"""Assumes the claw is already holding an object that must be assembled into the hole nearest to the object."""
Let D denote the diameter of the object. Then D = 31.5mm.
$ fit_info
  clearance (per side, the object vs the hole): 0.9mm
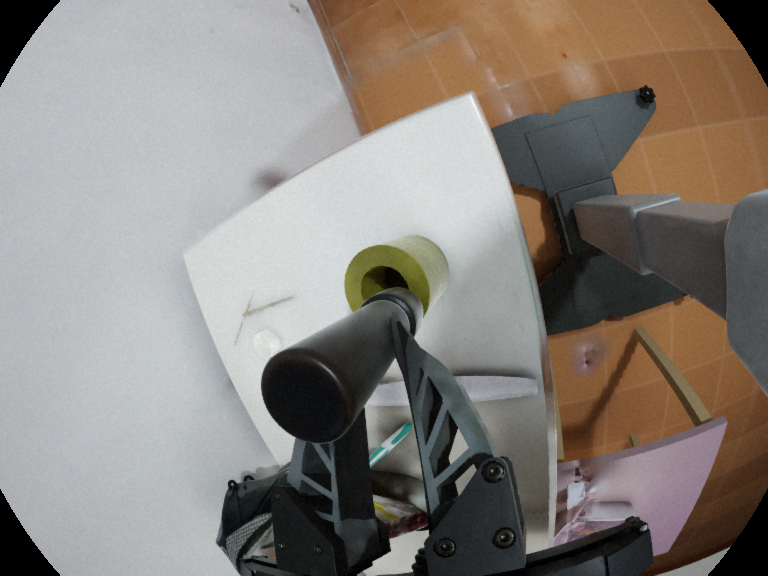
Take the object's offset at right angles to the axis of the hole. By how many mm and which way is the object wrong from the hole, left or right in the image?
12 mm right
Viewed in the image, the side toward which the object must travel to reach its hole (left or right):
Left
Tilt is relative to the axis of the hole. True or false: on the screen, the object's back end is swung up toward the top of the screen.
True
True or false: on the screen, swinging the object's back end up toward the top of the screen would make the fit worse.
True
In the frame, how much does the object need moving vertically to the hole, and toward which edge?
10 mm, toward the top edge
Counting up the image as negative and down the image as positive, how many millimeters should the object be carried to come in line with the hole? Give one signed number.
-10 mm
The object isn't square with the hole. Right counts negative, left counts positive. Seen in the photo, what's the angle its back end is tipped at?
-9°
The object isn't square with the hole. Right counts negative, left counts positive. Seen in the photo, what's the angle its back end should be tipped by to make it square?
9°
